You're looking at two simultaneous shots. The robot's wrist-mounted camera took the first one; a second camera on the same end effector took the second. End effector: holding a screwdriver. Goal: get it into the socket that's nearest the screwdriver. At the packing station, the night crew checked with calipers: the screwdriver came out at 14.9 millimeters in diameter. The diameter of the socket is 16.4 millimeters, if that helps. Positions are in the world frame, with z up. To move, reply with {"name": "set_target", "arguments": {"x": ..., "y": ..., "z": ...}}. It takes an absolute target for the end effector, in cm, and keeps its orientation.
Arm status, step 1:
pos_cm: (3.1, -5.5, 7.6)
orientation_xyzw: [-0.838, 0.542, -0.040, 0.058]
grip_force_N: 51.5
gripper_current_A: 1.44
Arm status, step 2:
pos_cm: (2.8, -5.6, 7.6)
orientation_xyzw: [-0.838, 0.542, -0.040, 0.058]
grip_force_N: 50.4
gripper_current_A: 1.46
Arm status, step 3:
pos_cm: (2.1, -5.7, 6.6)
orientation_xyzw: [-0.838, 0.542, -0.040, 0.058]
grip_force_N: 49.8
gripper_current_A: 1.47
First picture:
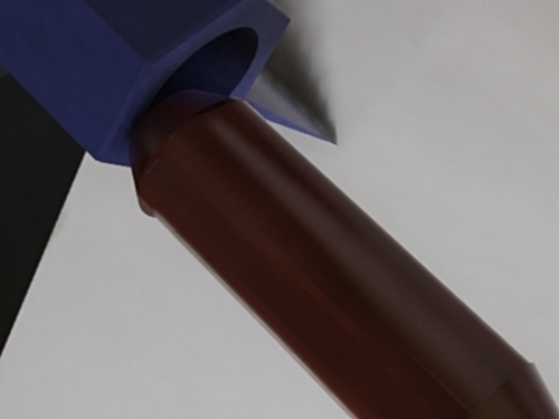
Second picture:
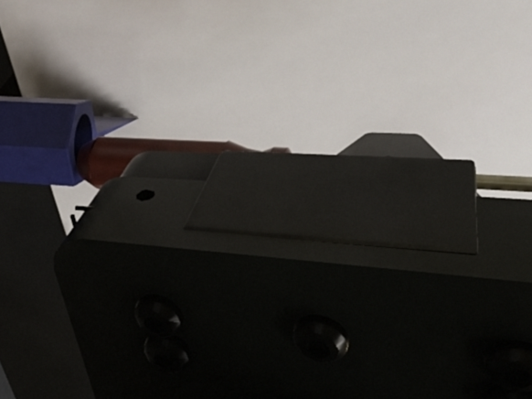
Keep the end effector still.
{"name": "set_target", "arguments": {"x": 2.1, "y": -5.7, "z": 6.6}}

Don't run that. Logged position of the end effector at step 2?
(2.8, -5.6, 7.6)
